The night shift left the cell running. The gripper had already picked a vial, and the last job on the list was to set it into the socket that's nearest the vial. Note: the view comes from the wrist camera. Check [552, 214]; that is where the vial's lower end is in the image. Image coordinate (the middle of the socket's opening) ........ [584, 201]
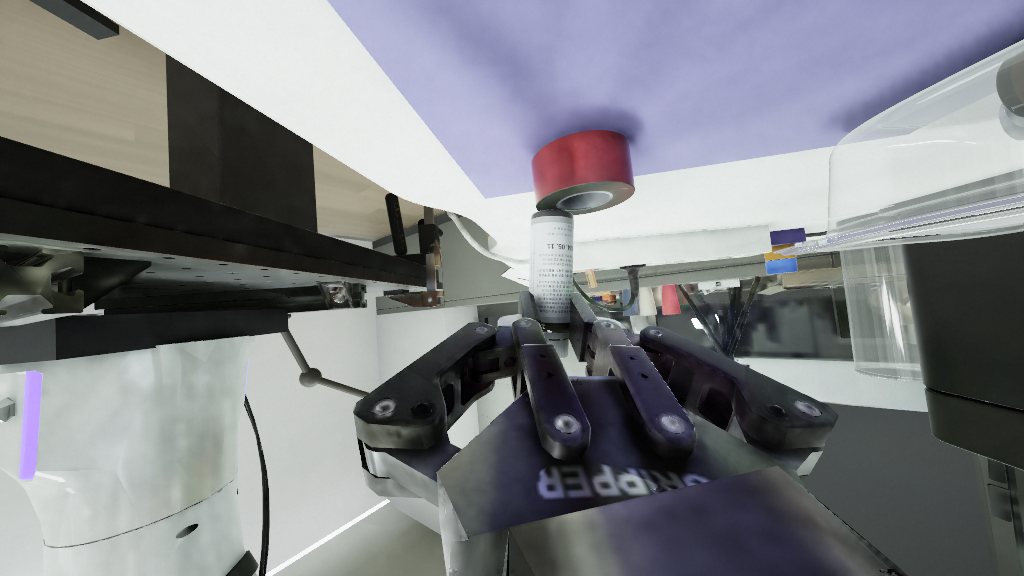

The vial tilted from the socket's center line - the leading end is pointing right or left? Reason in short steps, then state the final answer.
Leading end at [552, 214]
50 mm back along its center line: [549, 304]
If it were straight, that would be at [561, 304]
The difference has a component of 11.4 px left
At about 1.83 px/mm, that's 11.4 / 1.83 = 6.2 mm
Its back end leans asin(6.2 / 50) = 7° that way, so its leading end points right
Answer: right
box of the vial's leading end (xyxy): [531, 208, 573, 219]
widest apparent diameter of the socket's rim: 52 px
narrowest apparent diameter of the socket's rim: 15 px
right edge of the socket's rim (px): [610, 197]
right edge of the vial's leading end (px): [573, 214]
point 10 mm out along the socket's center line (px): [586, 220]
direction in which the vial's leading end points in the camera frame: [0.03, -1.00, 0.02]
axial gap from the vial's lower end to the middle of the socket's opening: 4.0 mm
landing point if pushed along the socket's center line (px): [551, 207]
